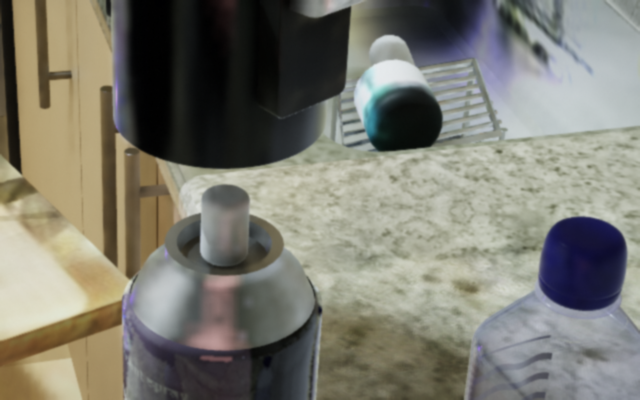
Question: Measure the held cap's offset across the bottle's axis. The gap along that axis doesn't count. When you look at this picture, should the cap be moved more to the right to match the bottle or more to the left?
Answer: right
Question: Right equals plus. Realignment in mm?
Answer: 1.8 mm
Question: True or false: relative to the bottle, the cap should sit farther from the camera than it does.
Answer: False
